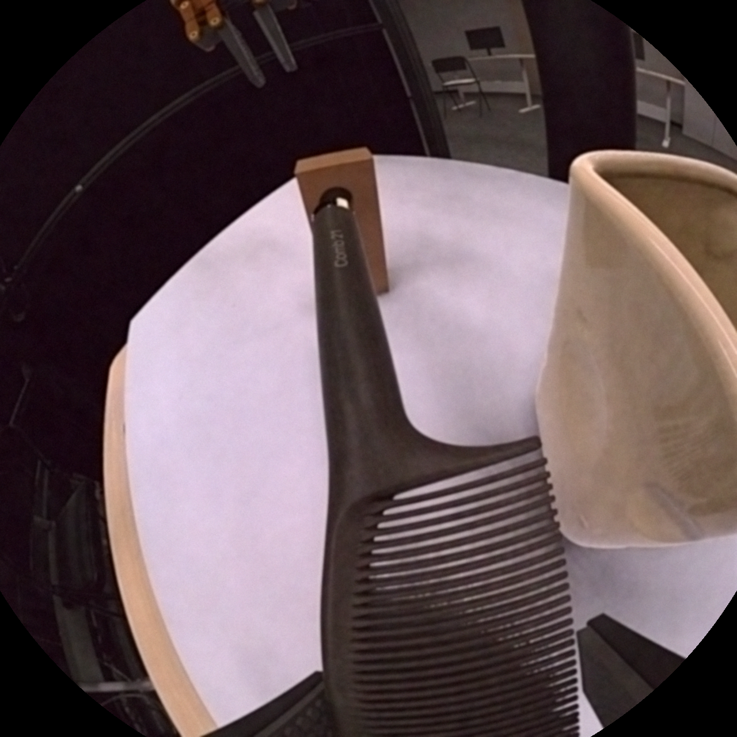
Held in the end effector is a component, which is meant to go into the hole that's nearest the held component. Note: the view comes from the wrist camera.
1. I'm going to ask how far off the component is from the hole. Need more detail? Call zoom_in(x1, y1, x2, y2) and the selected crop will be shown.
zoom_in(220, 130, 440, 350)
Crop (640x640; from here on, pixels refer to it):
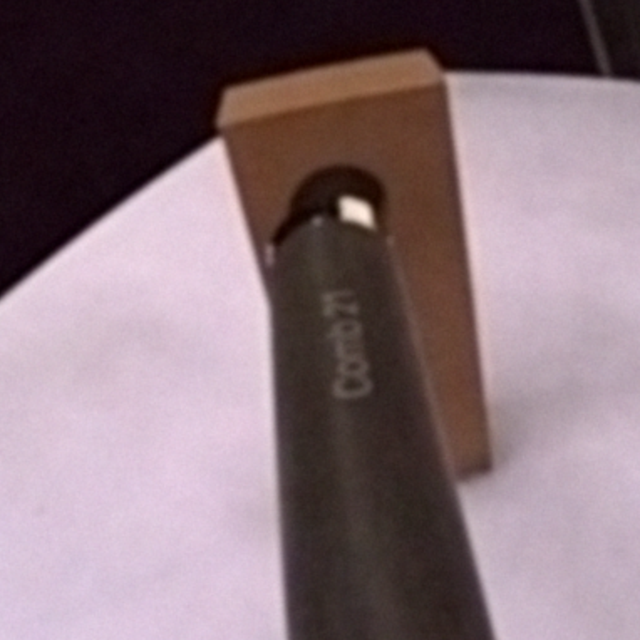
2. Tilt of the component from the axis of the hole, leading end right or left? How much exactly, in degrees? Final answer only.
0°
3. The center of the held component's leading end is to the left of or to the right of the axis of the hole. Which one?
Left
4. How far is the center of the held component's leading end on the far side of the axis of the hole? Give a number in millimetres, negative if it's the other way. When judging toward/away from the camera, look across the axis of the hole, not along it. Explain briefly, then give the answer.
Leading end at [329, 246], hole at [338, 210]
Gap along the axis ≈ 33.6 mm
Pushed straight in, it lands at [320, 178]
Its miss has a component of 34.4 px to the near side
Scale that way ≈ 4.78 px/mm
Offset = 34.4 / 4.78 = 7.2 mm
So: -7.2
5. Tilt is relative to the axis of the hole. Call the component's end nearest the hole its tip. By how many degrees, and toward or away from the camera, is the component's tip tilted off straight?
5 degrees, toward the camera.
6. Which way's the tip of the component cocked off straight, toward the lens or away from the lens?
Toward
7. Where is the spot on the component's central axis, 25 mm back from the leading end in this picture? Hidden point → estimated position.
[342, 334]
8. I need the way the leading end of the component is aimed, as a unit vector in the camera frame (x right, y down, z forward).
[-0.16, -0.84, 0.52]
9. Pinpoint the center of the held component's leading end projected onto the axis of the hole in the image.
[351, 284]
